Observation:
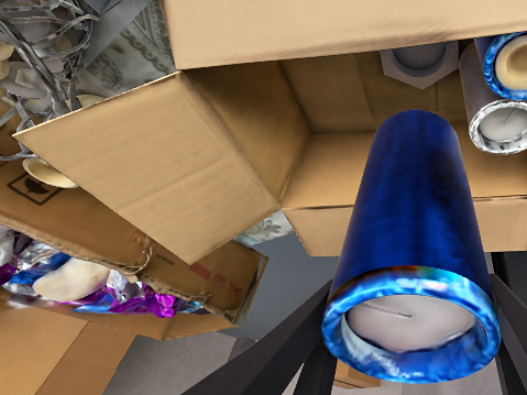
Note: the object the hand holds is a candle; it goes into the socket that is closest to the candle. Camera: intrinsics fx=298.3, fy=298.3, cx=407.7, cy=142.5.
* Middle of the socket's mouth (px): (418, 51)
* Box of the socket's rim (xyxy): [389, 22, 447, 77]
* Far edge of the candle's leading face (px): (414, 182)
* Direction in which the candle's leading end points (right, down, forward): [0.03, -0.49, 0.87]
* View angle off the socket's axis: 25 degrees
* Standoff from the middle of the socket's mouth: 130 mm
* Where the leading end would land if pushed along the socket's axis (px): (418, 50)

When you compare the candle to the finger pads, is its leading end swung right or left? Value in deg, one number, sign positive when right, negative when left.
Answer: 0

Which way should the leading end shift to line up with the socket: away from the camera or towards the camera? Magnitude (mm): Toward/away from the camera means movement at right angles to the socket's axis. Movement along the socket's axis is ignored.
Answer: Away, 1 mm

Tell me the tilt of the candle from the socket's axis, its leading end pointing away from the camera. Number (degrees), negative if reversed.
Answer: 13

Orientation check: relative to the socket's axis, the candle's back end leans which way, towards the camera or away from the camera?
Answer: Towards
